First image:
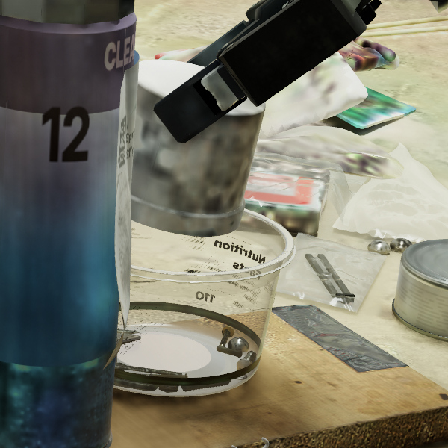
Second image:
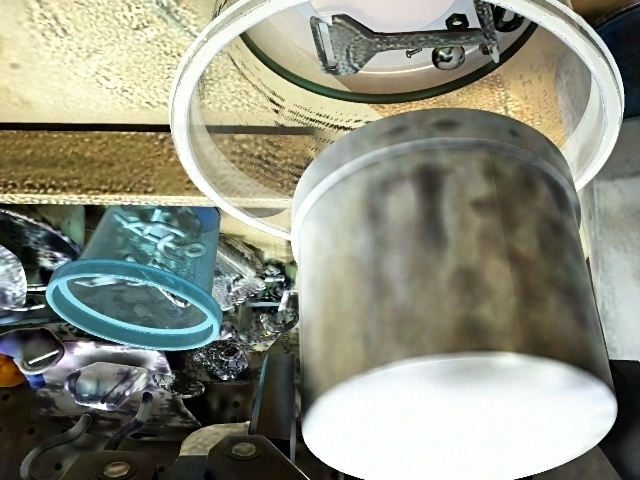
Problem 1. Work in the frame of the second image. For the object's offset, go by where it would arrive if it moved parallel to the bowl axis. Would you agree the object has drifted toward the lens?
No

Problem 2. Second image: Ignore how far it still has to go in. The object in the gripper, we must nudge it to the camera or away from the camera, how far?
To the camera, 4.0 mm.

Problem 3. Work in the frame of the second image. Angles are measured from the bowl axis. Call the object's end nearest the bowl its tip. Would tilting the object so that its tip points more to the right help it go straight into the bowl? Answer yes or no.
yes

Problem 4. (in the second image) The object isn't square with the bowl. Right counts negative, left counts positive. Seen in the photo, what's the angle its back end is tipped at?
-3.1°

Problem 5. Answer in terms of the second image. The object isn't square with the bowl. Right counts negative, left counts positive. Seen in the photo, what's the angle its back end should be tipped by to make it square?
3.1°

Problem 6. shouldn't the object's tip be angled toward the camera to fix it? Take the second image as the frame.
yes

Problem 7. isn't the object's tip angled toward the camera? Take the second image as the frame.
no

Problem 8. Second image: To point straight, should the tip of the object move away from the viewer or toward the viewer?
toward

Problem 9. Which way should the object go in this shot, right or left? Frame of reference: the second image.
It should go left.

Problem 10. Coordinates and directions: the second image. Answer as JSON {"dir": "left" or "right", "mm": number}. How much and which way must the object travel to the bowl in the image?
{"dir": "left", "mm": 10.3}

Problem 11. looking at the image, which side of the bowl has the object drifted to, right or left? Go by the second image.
right
